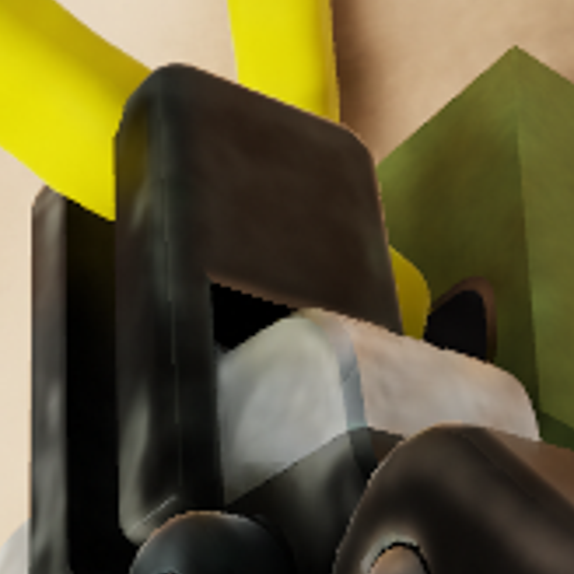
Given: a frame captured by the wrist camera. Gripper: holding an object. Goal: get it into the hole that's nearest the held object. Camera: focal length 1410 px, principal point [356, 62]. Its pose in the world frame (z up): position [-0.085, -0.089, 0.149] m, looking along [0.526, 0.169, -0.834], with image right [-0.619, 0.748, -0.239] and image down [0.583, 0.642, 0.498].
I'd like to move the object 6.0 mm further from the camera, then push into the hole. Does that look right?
Not yet. That move goes the wrong way. Tilt the object's rear end 7.2° toward the bottom of the picture and 7.4° nearer to the camera, pivoting on its leading end. Move the object 6.0 mm nearer to the camera. Then guide it straight in.
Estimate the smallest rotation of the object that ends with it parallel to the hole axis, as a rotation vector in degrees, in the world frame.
[-10, 0, 0]
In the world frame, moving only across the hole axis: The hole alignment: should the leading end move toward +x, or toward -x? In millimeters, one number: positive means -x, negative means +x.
4.3
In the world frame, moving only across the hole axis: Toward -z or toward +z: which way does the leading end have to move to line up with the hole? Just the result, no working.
+z
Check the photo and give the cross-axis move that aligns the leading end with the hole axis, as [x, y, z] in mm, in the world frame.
[-4.3, 1.1, 4.0]
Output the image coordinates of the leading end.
[401, 343]
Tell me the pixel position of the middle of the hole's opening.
[437, 360]
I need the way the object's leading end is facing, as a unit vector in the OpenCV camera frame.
[0.77, 0.59, 0.24]
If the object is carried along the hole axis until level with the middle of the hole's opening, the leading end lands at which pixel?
[405, 345]
